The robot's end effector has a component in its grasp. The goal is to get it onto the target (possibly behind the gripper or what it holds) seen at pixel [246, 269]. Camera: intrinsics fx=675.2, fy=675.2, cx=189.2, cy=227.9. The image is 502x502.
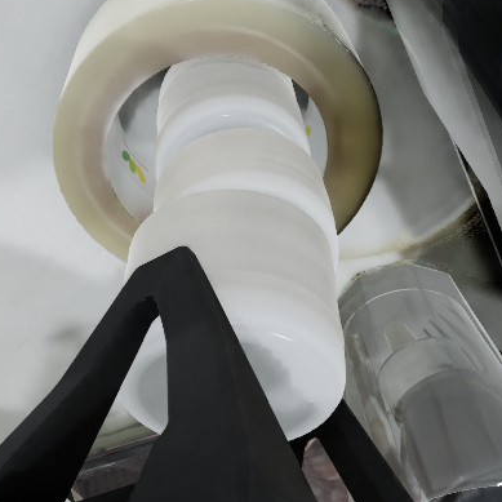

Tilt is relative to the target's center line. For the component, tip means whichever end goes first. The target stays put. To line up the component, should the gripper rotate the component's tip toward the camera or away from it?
Rotate the tip 6° away from the camera.

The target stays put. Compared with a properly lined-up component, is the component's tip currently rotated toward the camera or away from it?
The tip is rotated 6° toward the camera.

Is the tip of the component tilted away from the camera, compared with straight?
No

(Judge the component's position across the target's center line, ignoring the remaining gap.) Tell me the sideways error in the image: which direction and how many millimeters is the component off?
Left, 4 mm

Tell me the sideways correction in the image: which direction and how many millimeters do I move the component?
Right, 4 mm

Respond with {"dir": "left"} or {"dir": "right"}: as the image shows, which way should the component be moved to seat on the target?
{"dir": "right"}

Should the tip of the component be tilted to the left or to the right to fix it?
The tip should be tilted to the left.

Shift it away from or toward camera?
Away
